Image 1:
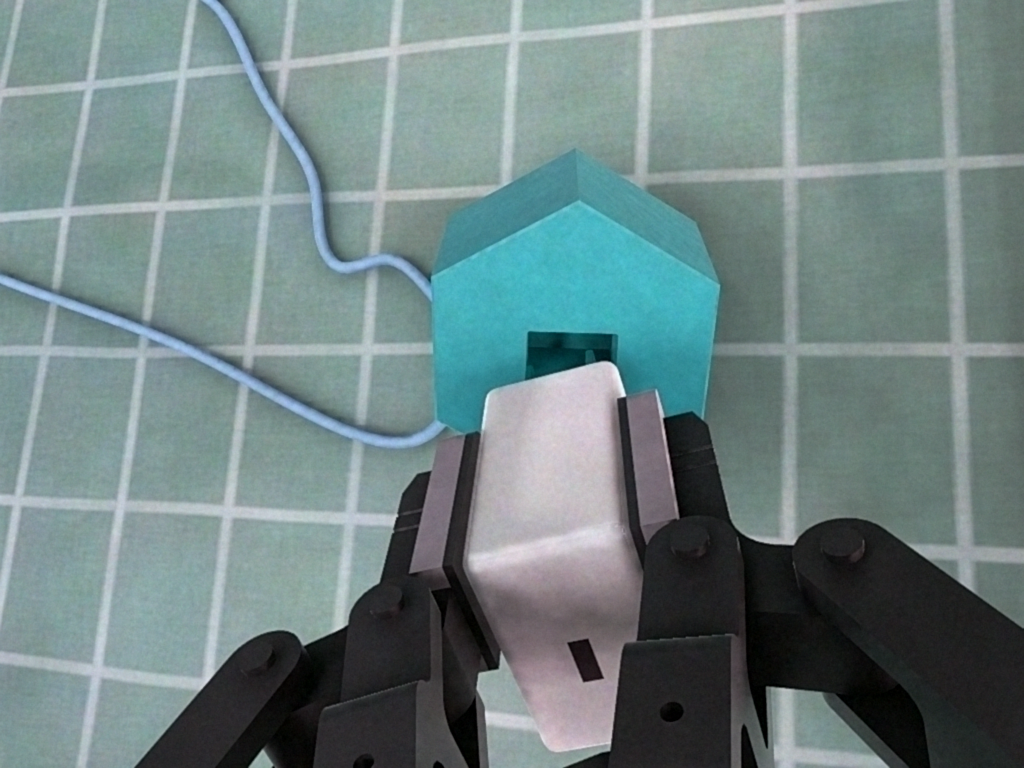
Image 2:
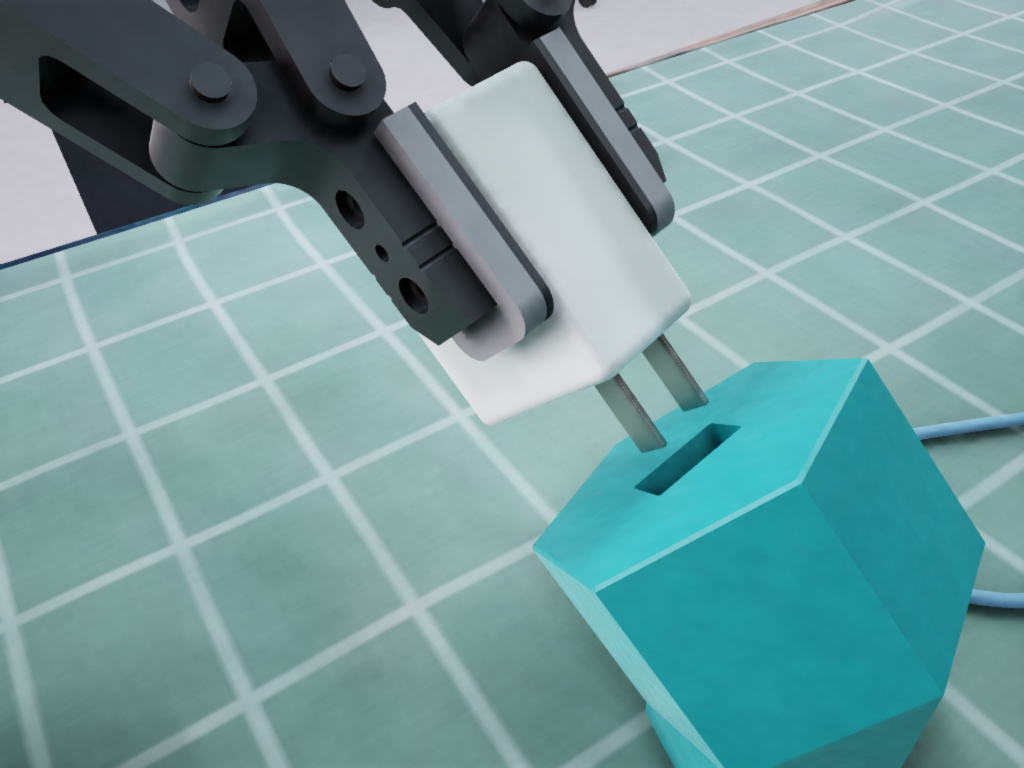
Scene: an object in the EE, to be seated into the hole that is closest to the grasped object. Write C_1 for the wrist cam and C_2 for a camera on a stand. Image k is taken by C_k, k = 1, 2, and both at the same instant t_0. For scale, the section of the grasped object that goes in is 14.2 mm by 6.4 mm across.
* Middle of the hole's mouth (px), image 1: [571, 356]
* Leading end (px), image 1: [562, 370]
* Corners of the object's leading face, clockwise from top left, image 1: [525, 365], [592, 348], [600, 374], [534, 391]
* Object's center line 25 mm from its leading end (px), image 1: [561, 438]
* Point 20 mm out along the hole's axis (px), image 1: [572, 404]
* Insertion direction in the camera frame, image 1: [0.04, -0.48, 0.88]
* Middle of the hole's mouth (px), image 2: [686, 457]
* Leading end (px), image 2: [676, 427]
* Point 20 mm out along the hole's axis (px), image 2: [621, 364]
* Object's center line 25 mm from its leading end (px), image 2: [594, 310]
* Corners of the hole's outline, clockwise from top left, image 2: [632, 487], [710, 423], [742, 426], [659, 496]
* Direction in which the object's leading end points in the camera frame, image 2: [0.58, 0.81, 0.11]
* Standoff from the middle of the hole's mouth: 5 mm
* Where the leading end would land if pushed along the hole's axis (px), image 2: [692, 451]
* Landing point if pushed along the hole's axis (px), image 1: [562, 358]

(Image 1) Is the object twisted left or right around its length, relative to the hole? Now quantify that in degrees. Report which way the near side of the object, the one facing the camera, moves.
19° left

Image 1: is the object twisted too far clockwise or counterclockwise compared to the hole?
counterclockwise

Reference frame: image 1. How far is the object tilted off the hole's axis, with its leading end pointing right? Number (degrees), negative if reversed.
1

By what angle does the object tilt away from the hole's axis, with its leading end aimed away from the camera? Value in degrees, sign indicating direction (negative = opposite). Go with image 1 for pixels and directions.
-3

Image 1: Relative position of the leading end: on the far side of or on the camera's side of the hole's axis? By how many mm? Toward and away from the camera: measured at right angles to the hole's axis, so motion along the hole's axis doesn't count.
0 mm
